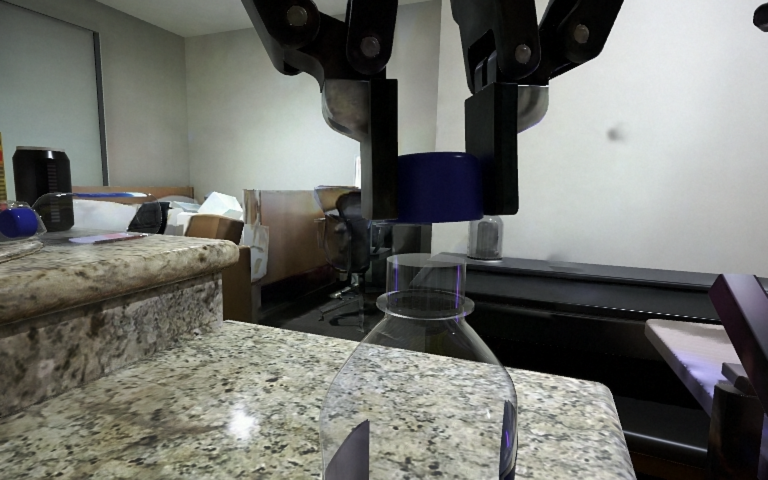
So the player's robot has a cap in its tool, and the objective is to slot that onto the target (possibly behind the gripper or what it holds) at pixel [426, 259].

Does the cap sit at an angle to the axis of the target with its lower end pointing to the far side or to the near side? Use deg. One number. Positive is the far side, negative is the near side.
-2

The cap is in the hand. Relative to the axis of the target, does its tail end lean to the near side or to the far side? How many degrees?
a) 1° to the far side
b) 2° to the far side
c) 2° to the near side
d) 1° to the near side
b

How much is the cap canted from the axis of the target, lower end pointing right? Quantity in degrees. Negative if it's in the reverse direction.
4

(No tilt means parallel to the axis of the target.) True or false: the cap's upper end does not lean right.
true

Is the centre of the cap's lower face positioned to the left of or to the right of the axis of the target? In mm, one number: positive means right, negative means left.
1.6

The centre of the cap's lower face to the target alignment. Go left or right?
Left
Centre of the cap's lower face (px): (432, 220)
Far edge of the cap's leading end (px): (432, 218)
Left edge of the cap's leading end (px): (383, 222)
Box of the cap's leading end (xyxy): [383, 218, 483, 223]
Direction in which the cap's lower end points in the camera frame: [0.04, 1.00, 0.08]
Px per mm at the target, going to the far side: 0.5

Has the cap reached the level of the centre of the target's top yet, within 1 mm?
No
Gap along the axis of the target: 12.6 mm
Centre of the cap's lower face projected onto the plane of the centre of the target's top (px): (431, 260)
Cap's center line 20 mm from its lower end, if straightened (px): (435, 156)
